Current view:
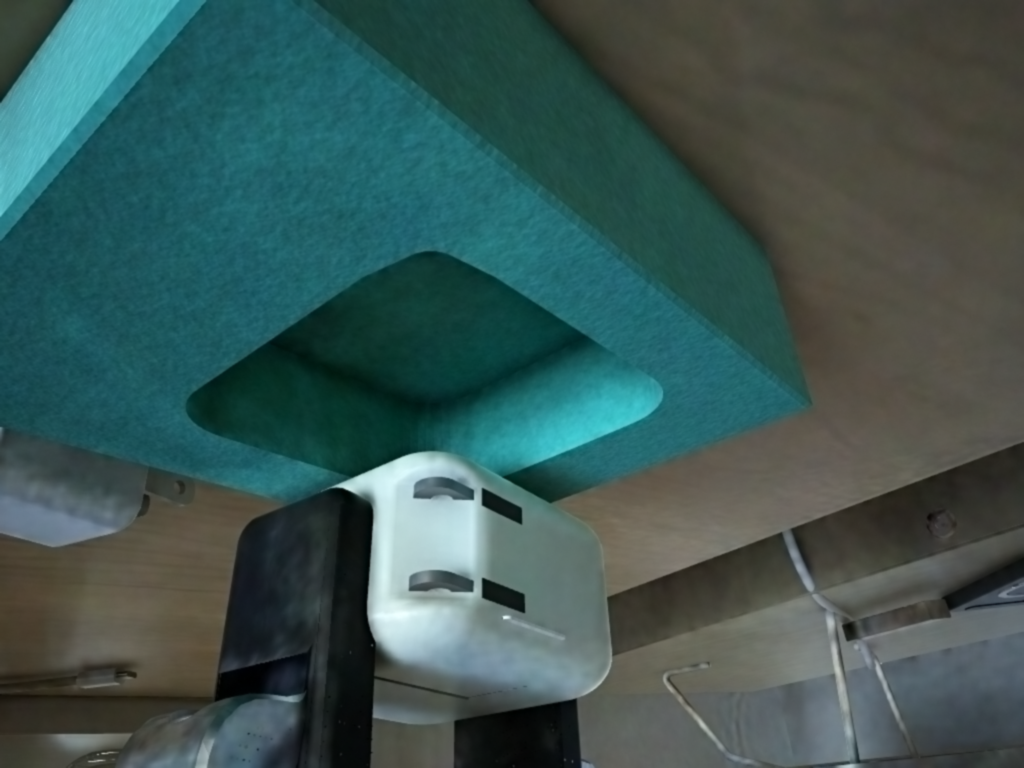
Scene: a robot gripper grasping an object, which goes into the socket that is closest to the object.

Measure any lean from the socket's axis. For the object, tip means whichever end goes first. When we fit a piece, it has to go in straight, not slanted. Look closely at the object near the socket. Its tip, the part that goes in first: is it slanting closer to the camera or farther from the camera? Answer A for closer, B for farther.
B

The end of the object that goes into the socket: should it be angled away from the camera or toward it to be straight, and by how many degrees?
Toward the camera, 3.5°

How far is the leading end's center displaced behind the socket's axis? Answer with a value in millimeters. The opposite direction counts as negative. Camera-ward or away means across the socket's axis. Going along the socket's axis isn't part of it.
+33.9

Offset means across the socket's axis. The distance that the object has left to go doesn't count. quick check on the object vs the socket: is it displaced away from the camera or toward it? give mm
away from the camera, 33.9 mm

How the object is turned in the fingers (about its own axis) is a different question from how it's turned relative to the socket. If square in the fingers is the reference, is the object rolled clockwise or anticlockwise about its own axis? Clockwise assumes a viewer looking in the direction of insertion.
Anticlockwise

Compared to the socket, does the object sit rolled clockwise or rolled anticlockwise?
Clockwise

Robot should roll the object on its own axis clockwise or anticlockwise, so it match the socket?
anticlockwise

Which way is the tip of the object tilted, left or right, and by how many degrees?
Right, 3.4 degrees

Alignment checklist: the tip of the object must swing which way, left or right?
left

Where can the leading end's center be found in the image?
(431, 516)

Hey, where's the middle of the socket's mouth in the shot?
(433, 408)

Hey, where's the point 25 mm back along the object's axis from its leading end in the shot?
(425, 671)

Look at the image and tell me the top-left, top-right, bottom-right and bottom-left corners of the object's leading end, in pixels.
(256, 511), (437, 432), (597, 521), (427, 574)

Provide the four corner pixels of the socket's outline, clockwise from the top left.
(157, 416), (426, 233), (689, 400), (437, 503)

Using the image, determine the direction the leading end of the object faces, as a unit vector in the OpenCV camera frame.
[-0.02, -0.84, 0.55]

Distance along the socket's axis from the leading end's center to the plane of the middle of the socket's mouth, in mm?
2.5 mm

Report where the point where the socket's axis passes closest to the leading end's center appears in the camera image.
(434, 425)

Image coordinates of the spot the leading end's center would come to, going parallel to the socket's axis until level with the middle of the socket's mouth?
(431, 502)
